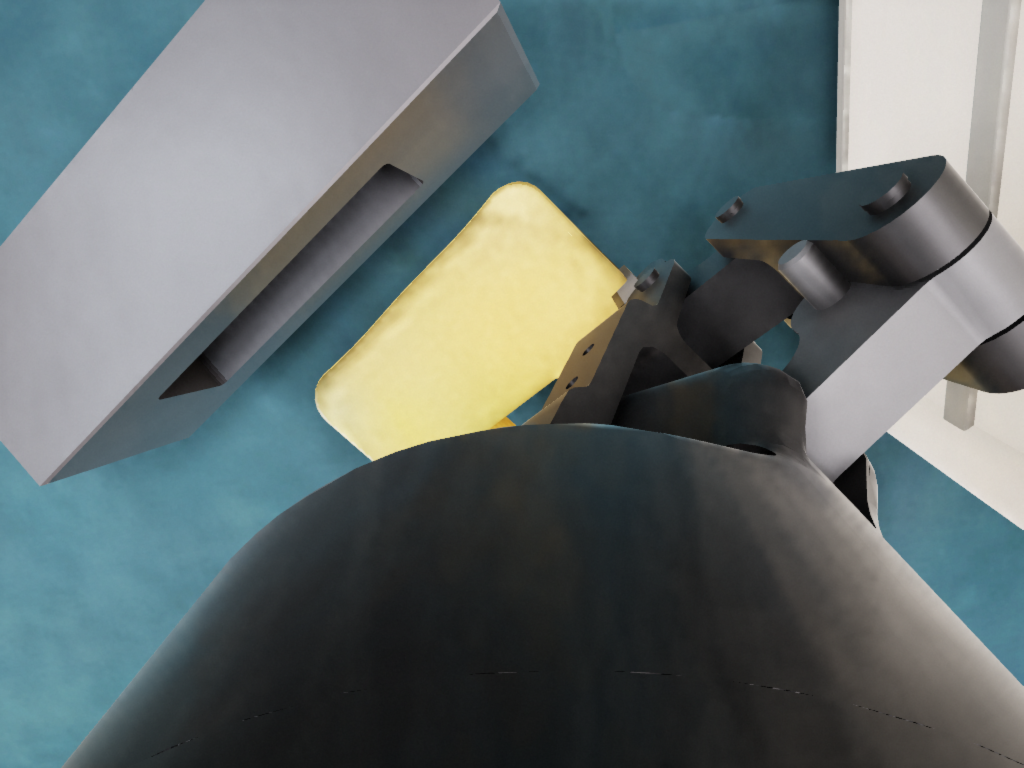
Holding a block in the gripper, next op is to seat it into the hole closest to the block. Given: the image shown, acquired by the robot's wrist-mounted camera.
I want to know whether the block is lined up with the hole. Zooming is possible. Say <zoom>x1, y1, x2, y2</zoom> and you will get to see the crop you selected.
<zoom>110, 0, 700, 590</zoom>
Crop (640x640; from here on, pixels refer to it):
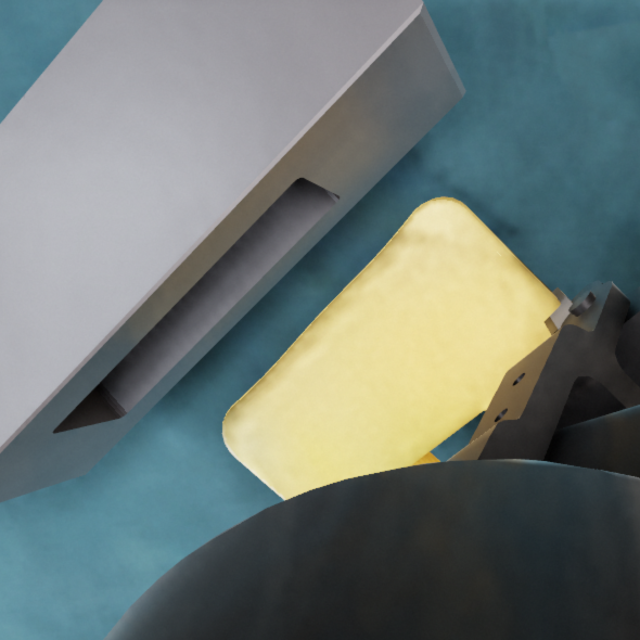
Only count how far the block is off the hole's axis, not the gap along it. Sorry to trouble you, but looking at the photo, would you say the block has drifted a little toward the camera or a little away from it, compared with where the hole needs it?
away
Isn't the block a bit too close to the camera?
No
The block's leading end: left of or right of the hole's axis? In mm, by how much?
right, 21 mm
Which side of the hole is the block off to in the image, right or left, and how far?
Right, 21 mm
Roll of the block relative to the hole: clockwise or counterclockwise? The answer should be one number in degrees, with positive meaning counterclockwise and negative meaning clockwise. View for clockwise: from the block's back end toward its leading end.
0.6
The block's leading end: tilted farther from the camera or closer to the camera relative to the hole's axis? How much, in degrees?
closer, 10.5 deg
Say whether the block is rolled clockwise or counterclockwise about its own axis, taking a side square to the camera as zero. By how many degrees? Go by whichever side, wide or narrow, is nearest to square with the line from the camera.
counterclockwise, 13.2 deg
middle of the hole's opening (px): (199, 312)
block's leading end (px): (325, 305)
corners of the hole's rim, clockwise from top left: (299, 176), (341, 197), (123, 417), (49, 434)
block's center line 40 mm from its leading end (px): (457, 428)
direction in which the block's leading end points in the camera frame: [-0.72, -0.67, -0.17]
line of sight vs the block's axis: 88.5 deg
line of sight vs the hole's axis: 72.2 deg
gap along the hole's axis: 15 mm
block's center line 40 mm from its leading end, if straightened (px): (446, 443)
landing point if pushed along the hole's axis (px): (281, 255)
